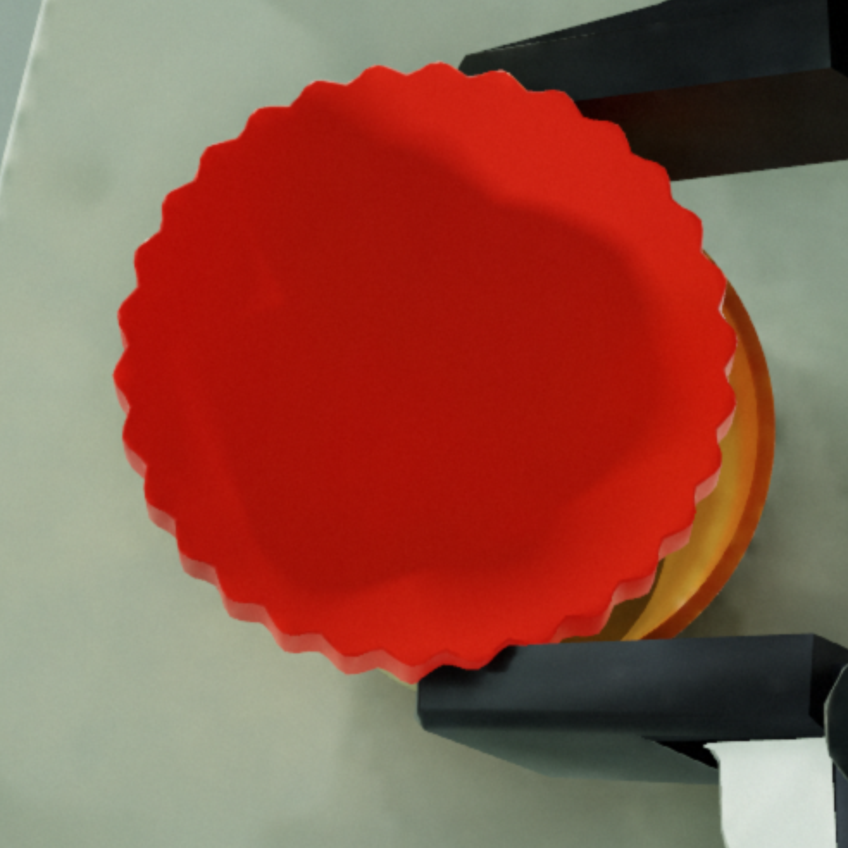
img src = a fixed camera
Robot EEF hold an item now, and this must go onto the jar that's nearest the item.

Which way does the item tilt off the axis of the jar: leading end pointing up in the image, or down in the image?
down
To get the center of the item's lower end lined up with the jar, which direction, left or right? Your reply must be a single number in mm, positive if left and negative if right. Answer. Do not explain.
-6.8
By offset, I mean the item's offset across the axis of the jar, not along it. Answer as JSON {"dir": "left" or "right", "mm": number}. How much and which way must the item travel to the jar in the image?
{"dir": "right", "mm": 6.8}
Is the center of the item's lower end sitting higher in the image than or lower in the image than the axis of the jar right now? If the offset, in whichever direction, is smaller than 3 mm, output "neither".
neither
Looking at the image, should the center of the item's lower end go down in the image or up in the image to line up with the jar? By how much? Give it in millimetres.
down, 2.0 mm
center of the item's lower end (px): [425, 380]
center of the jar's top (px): [506, 424]
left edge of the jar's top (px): [233, 424]
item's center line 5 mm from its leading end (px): [425, 365]
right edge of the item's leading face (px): [733, 381]
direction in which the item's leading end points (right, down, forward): [0.00, 0.28, 0.96]
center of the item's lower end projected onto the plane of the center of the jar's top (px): [424, 401]
